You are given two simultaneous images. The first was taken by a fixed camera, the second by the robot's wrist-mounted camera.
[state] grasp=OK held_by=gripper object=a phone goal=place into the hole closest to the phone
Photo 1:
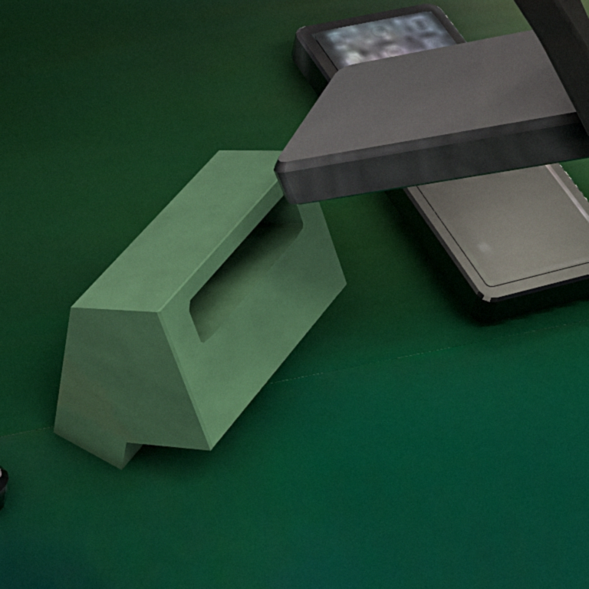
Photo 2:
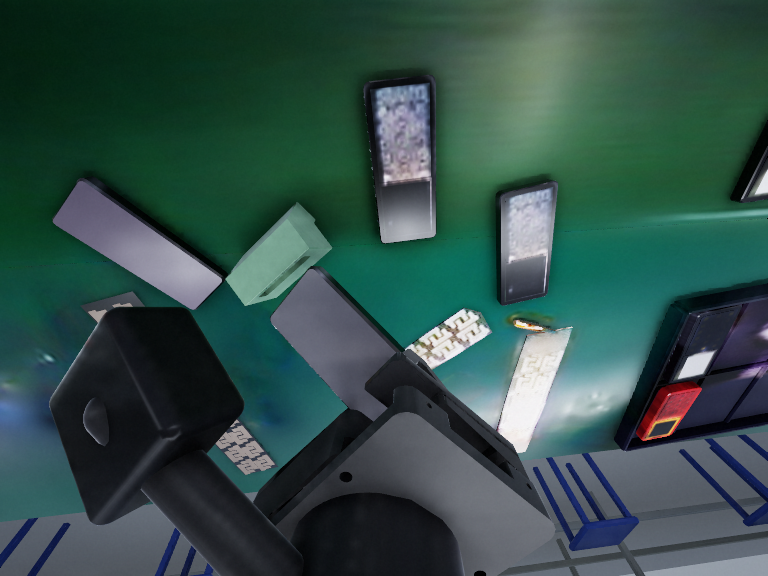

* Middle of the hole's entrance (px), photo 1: [247, 264]
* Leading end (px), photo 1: [310, 135]
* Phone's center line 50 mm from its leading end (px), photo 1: [494, 102]
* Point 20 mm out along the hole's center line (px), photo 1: [313, 267]
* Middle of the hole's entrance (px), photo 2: [284, 277]
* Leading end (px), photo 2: [292, 291]
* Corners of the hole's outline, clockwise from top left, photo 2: [257, 297], [303, 256], [311, 256], [267, 295]
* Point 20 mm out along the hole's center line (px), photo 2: [299, 296]
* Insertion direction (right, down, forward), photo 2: [-0.61, -0.79, 0.04]
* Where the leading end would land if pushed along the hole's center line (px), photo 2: [274, 267]
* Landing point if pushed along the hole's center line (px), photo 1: [242, 134]

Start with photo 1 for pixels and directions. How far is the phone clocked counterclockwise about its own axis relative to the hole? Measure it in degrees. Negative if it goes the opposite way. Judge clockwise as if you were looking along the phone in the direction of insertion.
-1

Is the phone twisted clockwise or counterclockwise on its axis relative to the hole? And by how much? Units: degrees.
Clockwise, 1°

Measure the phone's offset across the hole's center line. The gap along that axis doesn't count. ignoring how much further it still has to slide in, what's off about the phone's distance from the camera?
it's too close

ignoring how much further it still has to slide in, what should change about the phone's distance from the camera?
make it farther

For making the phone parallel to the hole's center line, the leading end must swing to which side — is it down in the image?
No

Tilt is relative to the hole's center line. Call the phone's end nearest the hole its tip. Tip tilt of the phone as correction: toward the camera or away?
As correction, the tip should be tilted 6° away from the camera.

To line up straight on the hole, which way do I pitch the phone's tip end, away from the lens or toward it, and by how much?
Away from the lens, 6°

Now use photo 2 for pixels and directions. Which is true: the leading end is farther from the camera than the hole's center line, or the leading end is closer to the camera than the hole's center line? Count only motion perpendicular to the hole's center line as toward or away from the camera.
Closer

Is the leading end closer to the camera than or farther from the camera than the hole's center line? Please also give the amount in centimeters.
Closer, 3.3 cm
